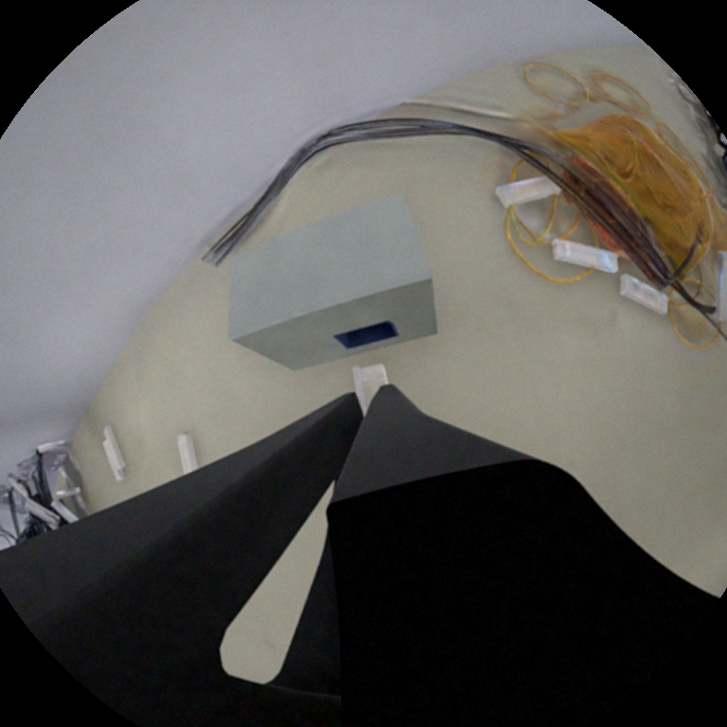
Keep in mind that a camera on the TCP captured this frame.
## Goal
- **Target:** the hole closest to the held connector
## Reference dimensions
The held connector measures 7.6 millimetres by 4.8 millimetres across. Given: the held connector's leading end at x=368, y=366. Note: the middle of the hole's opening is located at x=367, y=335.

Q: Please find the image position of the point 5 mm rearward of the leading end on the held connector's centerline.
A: x=372, y=384
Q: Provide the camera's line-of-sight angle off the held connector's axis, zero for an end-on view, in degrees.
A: 72
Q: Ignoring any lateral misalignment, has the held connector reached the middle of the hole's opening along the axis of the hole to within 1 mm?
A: No
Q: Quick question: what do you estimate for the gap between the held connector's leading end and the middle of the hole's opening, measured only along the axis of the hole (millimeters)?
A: 5
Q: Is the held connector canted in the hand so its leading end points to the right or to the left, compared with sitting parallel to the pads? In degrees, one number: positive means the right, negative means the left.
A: 0
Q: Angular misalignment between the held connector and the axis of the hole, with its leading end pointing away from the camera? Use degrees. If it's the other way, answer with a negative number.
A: +1
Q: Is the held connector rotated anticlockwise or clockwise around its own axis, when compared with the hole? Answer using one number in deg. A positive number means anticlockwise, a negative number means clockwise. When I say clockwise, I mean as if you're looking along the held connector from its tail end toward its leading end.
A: -3
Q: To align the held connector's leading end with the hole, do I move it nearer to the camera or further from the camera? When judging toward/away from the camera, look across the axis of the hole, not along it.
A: Nearer
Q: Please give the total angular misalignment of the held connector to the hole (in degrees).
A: 1
